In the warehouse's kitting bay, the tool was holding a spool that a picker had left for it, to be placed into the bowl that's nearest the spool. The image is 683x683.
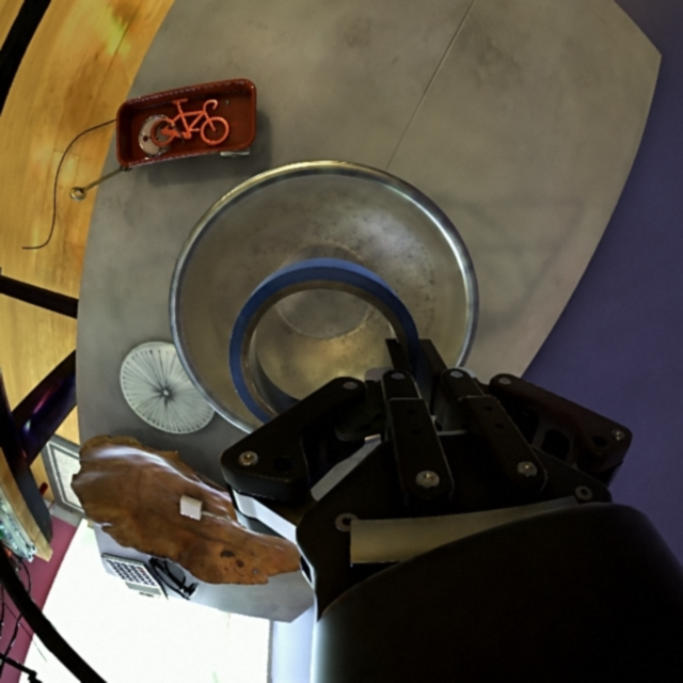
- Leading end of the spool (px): [323, 345]
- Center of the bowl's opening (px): [325, 330]
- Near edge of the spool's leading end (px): [318, 258]
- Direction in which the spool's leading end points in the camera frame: [-0.05, -0.39, 0.92]
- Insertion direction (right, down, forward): [-0.07, -0.44, 0.90]
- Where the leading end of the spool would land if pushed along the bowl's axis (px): [322, 327]
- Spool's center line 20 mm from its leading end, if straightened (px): [324, 364]
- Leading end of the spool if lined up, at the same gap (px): [326, 348]
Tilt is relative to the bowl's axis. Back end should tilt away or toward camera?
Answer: away
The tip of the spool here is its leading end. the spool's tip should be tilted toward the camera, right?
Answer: yes
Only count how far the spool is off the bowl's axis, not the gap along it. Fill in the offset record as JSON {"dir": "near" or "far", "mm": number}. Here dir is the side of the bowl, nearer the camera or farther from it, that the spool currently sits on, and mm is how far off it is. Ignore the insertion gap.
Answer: {"dir": "near", "mm": 2}
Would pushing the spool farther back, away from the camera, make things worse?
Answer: No
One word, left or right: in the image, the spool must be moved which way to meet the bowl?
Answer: right
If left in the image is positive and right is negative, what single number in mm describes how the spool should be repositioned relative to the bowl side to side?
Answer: -2 mm
